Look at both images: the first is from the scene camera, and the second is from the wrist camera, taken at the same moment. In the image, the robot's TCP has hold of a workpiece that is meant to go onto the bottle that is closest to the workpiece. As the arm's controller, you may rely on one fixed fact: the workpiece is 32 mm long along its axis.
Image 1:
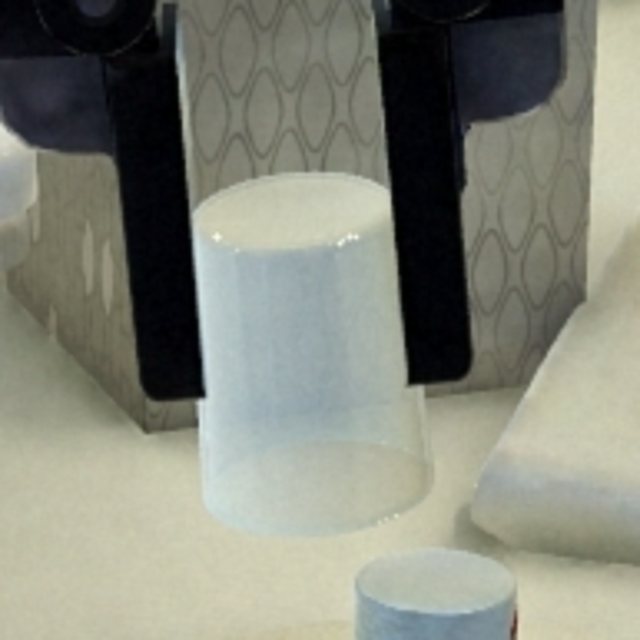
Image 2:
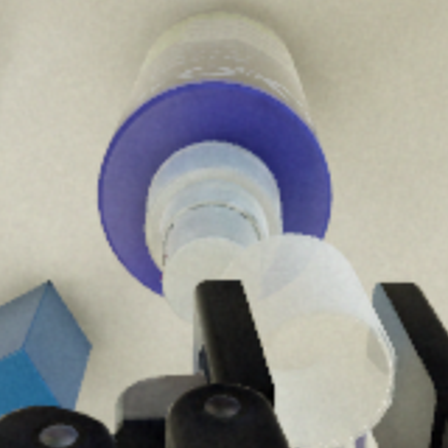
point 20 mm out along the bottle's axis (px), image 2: [209, 329]
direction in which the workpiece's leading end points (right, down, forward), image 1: [0.10, 0.91, 0.41]
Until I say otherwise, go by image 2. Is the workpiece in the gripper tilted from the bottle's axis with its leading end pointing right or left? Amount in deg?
left, 7°
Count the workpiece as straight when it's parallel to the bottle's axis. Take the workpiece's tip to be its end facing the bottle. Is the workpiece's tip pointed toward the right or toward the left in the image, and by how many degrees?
Toward the left, 7°
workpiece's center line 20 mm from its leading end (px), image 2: [309, 351]
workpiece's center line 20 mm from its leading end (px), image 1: [302, 311]
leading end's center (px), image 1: [319, 486]
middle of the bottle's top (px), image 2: [211, 284]
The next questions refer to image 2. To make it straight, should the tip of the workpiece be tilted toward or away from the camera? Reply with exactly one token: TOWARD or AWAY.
TOWARD
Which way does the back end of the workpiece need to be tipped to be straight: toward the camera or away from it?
The back end needs to be tipped away from the camera.
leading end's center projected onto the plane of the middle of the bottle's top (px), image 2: [285, 283]
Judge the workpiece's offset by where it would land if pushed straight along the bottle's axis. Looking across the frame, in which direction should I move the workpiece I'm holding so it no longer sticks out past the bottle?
To the left.
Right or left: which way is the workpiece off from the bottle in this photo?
It's off to the right.
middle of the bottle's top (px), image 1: [436, 578]
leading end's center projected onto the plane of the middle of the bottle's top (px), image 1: [316, 578]
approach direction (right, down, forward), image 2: [0.14, -0.38, 0.92]
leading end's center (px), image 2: [287, 306]
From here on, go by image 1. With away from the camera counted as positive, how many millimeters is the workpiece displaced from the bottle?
-1.3 mm
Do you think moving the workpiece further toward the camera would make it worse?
Yes
